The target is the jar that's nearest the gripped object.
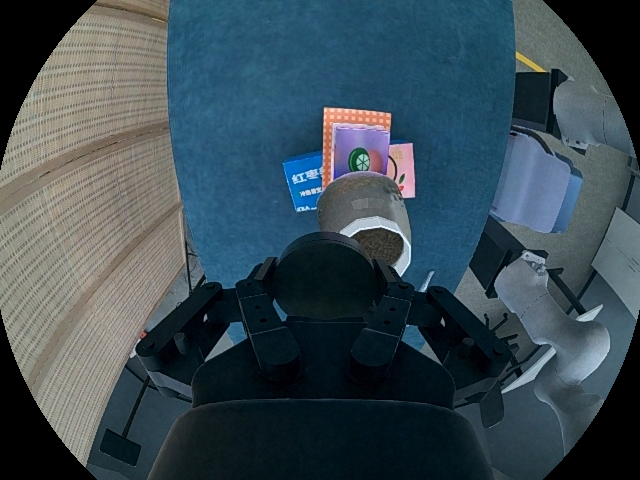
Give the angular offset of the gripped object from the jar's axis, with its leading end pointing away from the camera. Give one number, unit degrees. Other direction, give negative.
8.4
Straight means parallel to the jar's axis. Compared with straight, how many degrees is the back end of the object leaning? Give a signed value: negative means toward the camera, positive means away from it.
-8.4°
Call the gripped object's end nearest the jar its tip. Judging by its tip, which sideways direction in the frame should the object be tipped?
Right
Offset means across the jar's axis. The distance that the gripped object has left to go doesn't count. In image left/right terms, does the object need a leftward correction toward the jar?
No
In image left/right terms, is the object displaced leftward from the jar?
Yes
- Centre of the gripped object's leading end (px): (324, 276)
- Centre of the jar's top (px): (373, 260)
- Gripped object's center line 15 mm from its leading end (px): (324, 289)
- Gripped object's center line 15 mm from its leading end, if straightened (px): (324, 292)
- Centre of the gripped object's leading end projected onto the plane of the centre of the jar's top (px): (325, 262)
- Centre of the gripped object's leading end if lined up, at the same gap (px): (376, 274)
